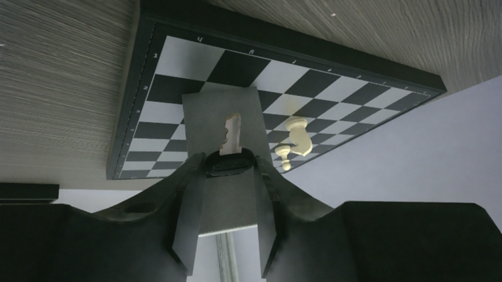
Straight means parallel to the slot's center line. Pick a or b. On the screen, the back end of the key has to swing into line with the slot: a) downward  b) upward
a
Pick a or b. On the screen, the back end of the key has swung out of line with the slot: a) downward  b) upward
b
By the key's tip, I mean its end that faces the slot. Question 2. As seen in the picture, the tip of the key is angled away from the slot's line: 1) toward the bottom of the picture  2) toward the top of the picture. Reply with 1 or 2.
1
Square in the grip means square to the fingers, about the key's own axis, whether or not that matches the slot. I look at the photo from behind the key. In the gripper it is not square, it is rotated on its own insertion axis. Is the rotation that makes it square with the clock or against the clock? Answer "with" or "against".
with
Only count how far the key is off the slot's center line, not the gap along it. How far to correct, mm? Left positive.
4.9 mm
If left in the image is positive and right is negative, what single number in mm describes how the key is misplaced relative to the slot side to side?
-4.9 mm
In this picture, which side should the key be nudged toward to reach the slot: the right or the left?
It should be nudged toward the left.
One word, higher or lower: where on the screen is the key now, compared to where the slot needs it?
lower
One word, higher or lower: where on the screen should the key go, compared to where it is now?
higher
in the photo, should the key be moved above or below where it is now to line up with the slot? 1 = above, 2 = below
1
